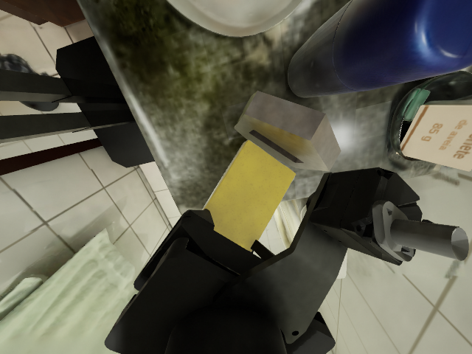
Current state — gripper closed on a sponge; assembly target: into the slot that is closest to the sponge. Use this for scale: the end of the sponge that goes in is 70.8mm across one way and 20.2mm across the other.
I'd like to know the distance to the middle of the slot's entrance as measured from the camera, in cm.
18.7 cm

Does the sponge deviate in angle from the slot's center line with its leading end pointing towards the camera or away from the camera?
Away

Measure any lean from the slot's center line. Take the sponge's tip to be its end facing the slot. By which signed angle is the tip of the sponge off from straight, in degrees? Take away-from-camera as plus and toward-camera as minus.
+6°

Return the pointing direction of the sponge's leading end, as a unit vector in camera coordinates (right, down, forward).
[0.52, -0.85, 0.09]

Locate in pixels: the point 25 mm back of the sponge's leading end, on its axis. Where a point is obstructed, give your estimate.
(259,175)

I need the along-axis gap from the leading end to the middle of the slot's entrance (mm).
13.4

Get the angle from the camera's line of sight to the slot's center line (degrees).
74

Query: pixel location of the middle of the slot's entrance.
(276,147)

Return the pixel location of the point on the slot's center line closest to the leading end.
(270,157)

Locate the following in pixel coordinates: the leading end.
(270,157)

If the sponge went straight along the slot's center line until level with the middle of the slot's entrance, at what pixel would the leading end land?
(275,147)
